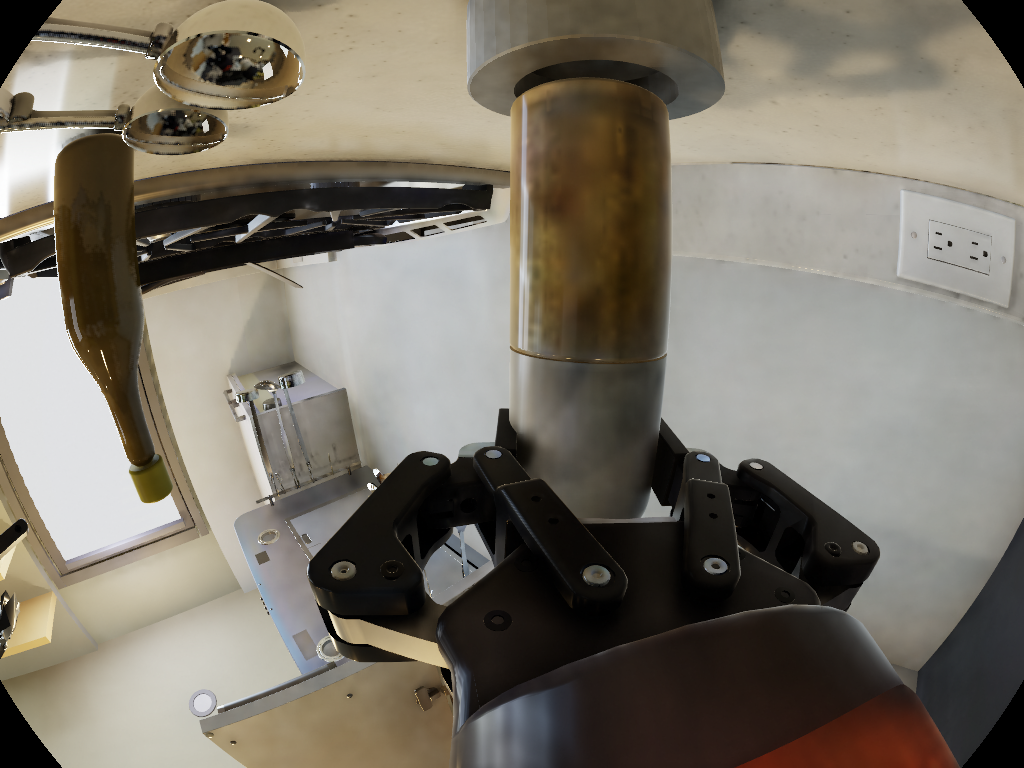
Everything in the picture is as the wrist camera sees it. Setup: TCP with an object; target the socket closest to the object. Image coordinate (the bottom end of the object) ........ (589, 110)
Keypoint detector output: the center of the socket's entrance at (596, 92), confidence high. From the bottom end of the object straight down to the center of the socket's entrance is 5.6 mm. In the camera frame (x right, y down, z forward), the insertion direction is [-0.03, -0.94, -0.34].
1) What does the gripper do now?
Tilt the object's rear end 5.4 degrees to the far side, pivoting on its leading end. Shift the object 3.0 mm right and 5.0 mm to the near side. Then push it straight in.
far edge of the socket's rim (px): (597, 115)
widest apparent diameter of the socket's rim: 165 px
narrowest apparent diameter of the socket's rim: 56 px
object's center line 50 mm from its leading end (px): (591, 239)
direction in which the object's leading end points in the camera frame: [0.00, -0.97, -0.25]
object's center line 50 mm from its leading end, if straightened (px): (592, 240)
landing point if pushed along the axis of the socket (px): (588, 97)
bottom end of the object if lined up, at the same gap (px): (597, 106)
